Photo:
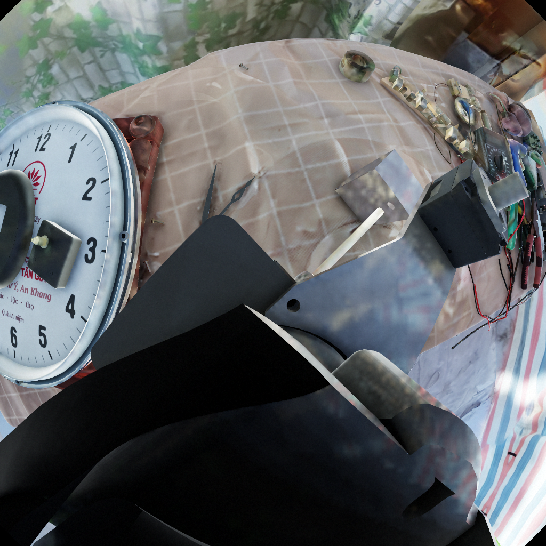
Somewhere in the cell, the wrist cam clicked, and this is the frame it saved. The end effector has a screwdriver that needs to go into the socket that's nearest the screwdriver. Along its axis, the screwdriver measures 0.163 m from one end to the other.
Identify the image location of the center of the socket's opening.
[390, 205]
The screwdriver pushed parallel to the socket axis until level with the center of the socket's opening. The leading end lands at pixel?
[387, 202]
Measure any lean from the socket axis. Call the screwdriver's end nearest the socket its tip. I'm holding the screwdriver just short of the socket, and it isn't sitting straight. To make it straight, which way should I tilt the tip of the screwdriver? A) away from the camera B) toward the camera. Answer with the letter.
B
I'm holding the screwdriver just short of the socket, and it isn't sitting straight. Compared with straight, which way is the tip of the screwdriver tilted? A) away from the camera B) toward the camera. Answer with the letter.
A
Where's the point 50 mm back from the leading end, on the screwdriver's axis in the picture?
[344, 251]
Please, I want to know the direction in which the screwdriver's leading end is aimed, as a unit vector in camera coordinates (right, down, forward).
[0.70, -0.68, 0.21]
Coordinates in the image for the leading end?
[380, 210]
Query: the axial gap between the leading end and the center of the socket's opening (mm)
10.8 mm
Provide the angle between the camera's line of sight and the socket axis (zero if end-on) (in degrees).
56°
